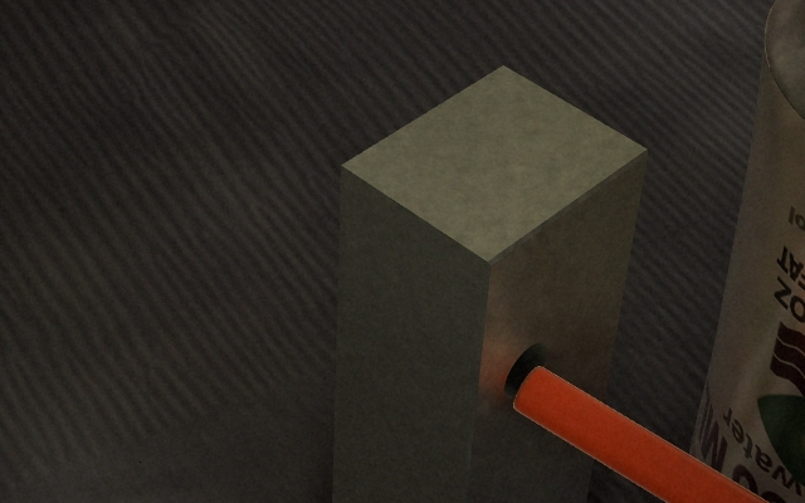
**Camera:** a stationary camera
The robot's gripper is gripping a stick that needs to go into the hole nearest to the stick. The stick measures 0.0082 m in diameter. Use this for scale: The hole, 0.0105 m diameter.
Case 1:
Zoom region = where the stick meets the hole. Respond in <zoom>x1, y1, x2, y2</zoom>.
<zoom>390, 263, 630, 503</zoom>
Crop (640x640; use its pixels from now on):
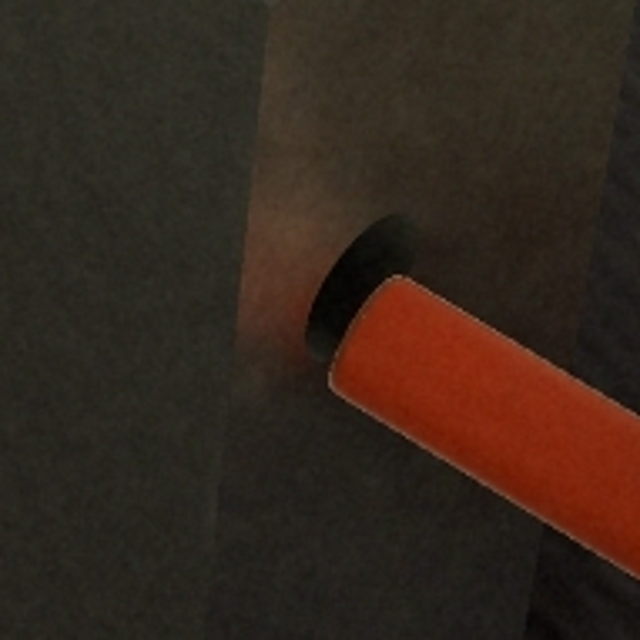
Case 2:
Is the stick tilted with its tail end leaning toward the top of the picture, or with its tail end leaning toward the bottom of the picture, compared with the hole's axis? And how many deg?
up, 4°
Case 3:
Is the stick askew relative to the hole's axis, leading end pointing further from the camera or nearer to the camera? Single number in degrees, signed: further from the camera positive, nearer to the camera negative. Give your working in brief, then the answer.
Leading end at (366, 332)
10 mm back along its center line: (506, 417)
If it were straight, that would be at (494, 421)
The difference has a component of 9.2 px further from the camera
At about 6.27 px/mm, that's 9.2 / 6.27 = 1.5 mm
Its tail end leans asin(1.5 / 10) = 9° that way, so its leading end points nearer to the camera
Answer: -9
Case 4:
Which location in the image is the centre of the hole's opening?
(362, 286)
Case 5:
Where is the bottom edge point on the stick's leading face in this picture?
(330, 390)
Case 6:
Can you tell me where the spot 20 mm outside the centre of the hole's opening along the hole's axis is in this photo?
(622, 466)
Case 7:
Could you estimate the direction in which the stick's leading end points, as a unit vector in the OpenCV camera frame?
[-0.81, -0.47, 0.36]
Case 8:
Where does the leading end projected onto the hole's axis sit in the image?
(386, 302)
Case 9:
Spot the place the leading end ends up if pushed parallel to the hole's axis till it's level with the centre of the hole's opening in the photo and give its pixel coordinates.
(342, 316)
